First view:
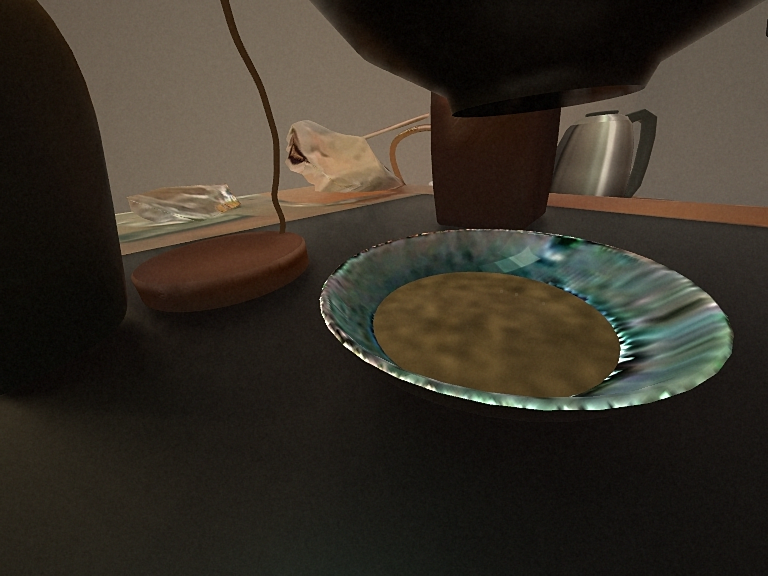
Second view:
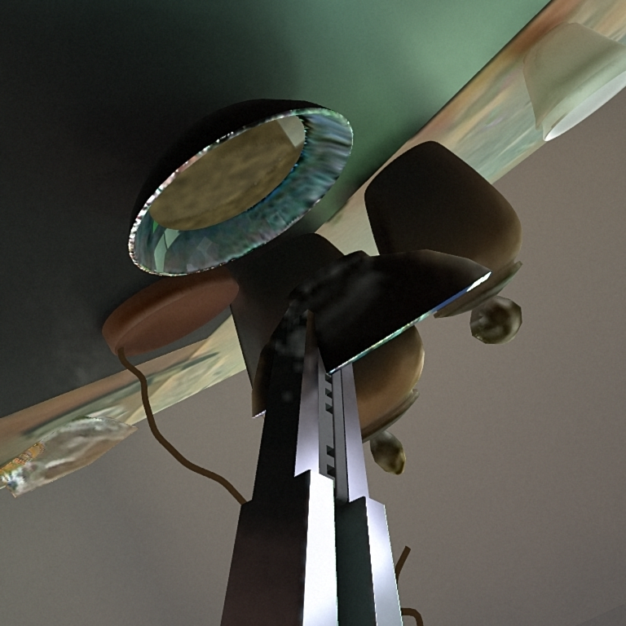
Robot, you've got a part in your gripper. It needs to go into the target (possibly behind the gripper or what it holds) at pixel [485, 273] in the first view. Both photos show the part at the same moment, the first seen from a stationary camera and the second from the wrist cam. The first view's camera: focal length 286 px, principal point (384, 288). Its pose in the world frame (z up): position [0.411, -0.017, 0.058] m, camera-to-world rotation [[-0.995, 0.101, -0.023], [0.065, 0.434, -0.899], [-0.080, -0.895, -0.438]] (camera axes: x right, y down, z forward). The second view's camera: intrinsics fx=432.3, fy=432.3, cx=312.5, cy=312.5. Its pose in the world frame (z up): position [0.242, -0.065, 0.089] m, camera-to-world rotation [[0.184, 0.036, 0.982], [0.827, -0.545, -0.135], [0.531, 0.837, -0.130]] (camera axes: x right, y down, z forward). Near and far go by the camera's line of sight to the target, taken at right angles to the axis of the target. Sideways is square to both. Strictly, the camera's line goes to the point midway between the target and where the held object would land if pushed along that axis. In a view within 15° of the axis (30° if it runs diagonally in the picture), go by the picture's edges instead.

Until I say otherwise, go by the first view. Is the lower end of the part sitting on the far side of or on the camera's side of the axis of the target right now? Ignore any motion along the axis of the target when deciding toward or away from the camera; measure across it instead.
camera's side
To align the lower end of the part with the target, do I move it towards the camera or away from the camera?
away
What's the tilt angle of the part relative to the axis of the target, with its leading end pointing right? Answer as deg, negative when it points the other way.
1
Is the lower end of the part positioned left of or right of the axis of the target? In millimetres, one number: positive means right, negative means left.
6
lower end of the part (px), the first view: (536, 104)
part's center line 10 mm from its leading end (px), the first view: (545, 31)
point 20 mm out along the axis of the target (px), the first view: (492, 192)
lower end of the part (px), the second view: (325, 275)
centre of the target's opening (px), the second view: (249, 206)
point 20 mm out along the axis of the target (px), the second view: (279, 253)
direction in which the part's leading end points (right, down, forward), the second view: [-0.52, -0.85, 0.12]
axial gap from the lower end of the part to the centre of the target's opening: 36 mm
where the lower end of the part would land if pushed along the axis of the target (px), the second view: (269, 188)
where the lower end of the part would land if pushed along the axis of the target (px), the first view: (512, 287)
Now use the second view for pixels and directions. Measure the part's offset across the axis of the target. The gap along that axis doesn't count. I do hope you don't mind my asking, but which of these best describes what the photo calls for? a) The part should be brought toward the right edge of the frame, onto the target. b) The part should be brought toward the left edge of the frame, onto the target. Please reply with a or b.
b
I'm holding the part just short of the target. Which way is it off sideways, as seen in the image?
Right.
